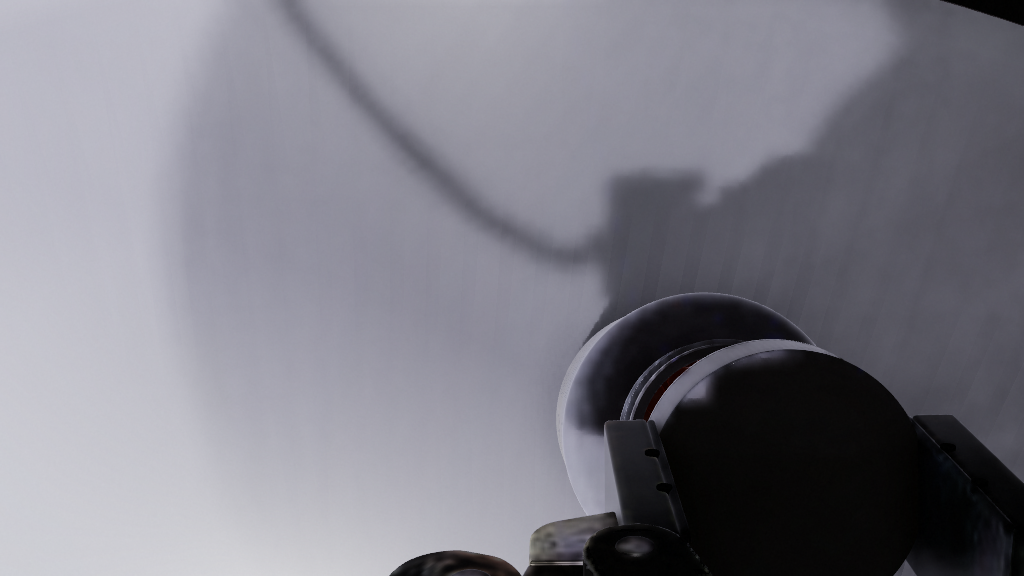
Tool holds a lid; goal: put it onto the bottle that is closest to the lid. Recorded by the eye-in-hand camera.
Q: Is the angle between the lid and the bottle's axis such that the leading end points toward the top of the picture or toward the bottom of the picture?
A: up

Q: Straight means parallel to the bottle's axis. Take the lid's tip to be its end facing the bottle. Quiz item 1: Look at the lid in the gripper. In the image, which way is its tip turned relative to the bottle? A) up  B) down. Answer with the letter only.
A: A

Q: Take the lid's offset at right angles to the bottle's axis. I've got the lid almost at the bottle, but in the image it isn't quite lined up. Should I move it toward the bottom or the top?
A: top

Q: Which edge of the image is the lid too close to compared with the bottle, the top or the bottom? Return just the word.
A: bottom
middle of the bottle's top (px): [729, 444]
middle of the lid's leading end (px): [769, 471]
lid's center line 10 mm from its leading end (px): [786, 486]
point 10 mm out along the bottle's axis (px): [740, 449]

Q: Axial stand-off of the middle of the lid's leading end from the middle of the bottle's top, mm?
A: Can't tell exactly when looking along the axis: probably 7 to 28 mm. A look from the side would help.
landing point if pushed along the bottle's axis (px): [738, 457]
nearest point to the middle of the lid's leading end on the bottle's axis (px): [759, 457]
